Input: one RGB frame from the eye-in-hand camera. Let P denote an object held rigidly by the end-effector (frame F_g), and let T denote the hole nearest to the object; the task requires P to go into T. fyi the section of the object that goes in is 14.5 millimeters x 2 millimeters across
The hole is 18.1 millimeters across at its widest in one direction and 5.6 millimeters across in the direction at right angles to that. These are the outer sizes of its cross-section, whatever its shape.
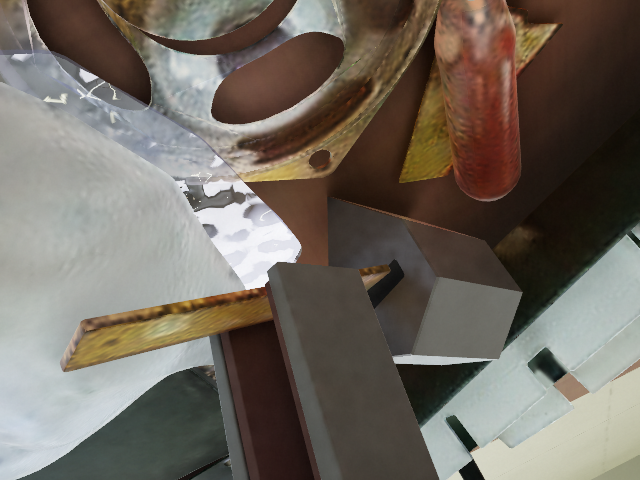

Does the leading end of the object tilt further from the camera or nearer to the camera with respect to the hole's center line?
further

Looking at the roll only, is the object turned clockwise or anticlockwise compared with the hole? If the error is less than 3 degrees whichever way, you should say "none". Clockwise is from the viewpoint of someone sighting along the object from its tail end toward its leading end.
clockwise

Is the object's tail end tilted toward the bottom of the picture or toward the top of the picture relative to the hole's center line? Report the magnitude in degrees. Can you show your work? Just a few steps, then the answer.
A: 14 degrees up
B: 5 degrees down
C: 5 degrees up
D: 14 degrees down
Leading end at (372, 281)
50 mm back along its center line: (198, 320)
If it were straight, that would be at (181, 251)
The difference has a component of 64.6 px toward the bottom of the picture
At about 5.52 px/mm, that's 64.6 / 5.52 = 11.7 mm
Its tail end leans asin(11.7 / 50) = 14° that way, so its leading end points toward the top of the picture
Answer: D
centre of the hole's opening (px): (377, 291)
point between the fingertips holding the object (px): (283, 302)
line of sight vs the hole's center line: 45 degrees
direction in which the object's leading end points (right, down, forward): [0.68, -0.09, 0.72]
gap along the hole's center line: 1.6 mm
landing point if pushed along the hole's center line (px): (377, 282)
